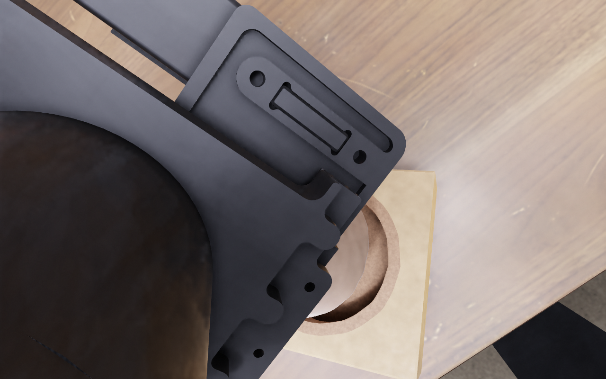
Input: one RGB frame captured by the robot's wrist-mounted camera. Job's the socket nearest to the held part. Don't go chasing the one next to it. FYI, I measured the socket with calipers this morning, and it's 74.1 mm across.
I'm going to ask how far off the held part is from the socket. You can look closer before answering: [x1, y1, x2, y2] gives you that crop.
[210, 120, 460, 370]
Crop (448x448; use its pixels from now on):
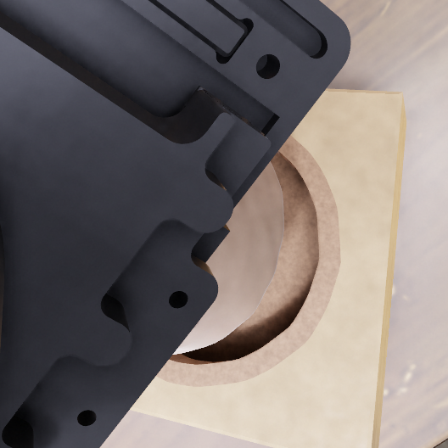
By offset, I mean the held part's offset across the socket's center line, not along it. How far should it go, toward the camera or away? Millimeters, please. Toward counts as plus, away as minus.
+3.9 mm
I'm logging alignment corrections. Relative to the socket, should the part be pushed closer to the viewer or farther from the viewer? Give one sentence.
It should be pushed closer to the viewer.
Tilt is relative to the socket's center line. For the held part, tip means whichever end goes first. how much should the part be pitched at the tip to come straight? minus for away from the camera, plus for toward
-12°
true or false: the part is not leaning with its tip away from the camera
true
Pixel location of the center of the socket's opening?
(199, 238)
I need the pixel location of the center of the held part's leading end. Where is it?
(175, 227)
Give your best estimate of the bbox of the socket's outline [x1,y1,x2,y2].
[93, 124, 319, 363]
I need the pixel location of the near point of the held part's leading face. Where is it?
(279, 269)
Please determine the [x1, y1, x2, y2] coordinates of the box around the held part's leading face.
[83, 114, 286, 353]
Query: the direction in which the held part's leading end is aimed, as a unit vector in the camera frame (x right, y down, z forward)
[0.55, 0.29, 0.79]
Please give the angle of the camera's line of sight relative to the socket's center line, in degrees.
20°
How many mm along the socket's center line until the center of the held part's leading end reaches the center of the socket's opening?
12.2 mm
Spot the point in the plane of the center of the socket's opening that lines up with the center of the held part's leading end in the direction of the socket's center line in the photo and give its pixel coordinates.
(188, 233)
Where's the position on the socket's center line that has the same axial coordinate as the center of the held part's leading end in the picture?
(186, 233)
